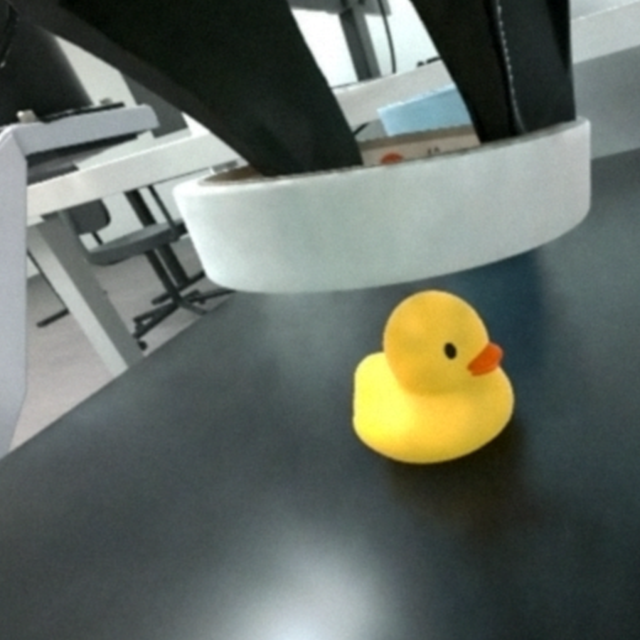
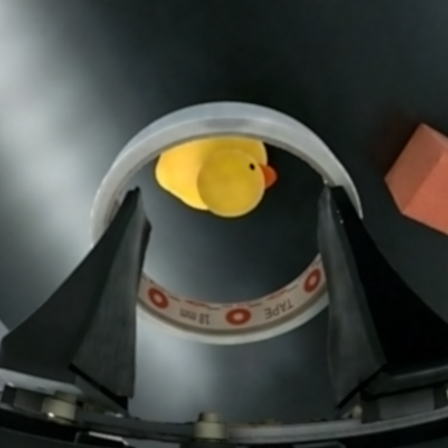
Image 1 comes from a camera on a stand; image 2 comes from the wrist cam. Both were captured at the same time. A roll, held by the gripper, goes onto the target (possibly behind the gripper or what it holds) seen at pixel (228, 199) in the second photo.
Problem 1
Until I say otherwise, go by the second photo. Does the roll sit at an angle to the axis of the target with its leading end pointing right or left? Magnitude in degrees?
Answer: Left, 4 deg
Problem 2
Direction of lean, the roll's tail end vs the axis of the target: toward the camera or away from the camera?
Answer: Toward
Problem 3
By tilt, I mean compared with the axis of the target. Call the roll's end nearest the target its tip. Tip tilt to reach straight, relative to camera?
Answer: 5° toward the camera.
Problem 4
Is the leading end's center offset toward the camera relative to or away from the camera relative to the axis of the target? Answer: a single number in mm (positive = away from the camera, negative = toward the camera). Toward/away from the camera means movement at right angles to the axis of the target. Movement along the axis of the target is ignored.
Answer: -0.6
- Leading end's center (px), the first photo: (401, 230)
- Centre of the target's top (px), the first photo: (421, 298)
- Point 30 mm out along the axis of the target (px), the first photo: (382, 176)
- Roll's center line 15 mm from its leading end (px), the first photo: (387, 161)
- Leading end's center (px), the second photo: (225, 222)
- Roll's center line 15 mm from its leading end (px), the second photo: (227, 244)
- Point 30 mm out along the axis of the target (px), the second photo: (223, 244)
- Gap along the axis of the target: 17.5 mm
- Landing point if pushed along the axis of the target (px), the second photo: (228, 198)
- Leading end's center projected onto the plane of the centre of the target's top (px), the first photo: (423, 297)
